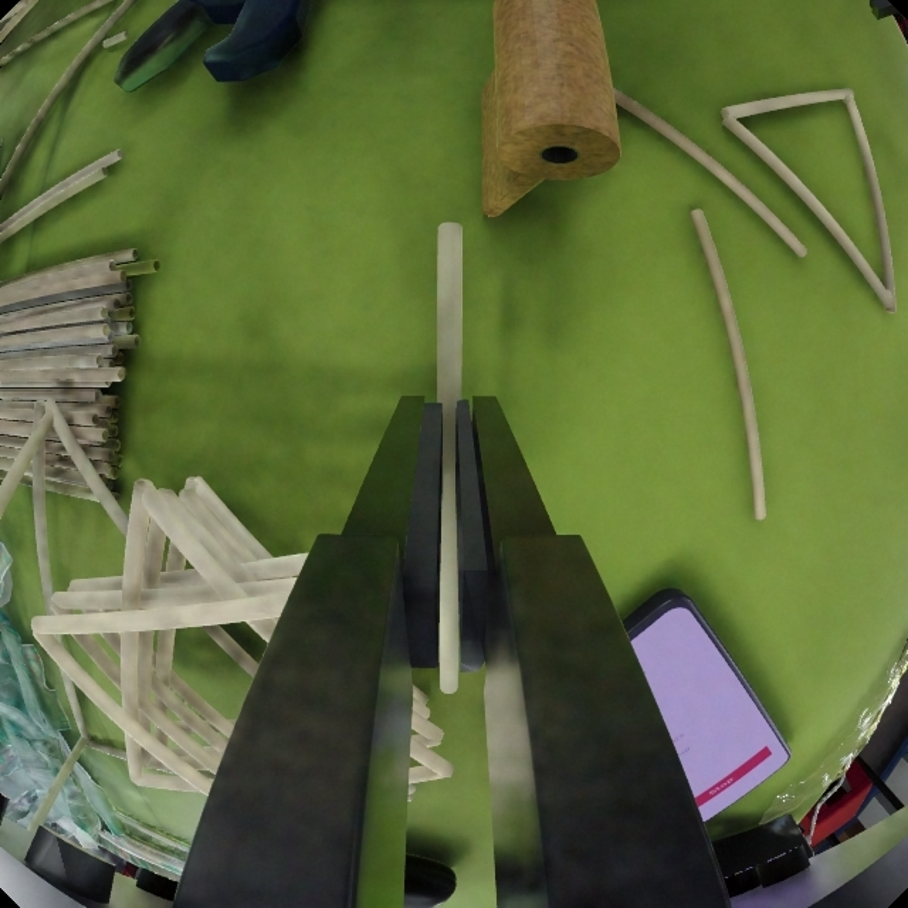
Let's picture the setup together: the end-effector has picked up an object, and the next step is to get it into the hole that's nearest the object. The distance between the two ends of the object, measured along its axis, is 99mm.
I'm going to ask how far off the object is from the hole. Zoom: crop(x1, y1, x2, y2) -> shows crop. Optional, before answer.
crop(250, 100, 680, 530)
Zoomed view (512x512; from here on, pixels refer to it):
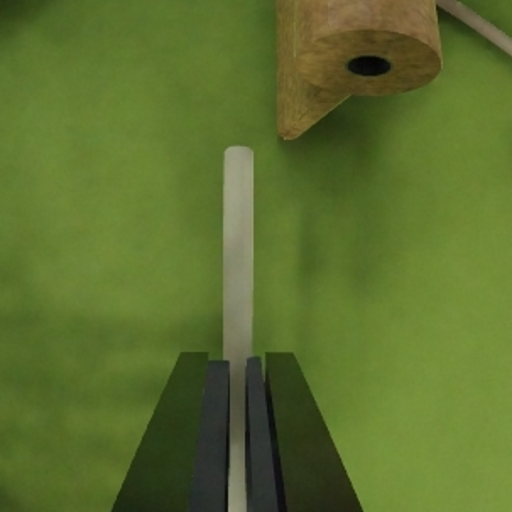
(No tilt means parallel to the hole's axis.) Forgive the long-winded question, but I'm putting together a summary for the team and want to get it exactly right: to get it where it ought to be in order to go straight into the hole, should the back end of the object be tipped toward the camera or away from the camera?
Toward
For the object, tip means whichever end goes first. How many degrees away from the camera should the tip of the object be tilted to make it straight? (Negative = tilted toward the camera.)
5°
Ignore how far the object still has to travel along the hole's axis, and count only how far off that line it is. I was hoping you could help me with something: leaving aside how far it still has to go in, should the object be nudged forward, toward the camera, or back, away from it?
back
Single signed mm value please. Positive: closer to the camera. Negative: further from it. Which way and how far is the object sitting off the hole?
4.1
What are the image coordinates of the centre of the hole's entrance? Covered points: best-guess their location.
[368, 66]
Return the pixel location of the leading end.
[238, 148]
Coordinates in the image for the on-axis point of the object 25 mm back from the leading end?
[237, 315]
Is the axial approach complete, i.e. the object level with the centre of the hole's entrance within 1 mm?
No
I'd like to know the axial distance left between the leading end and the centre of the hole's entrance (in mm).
16.8
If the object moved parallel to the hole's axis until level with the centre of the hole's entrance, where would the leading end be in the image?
[240, 53]
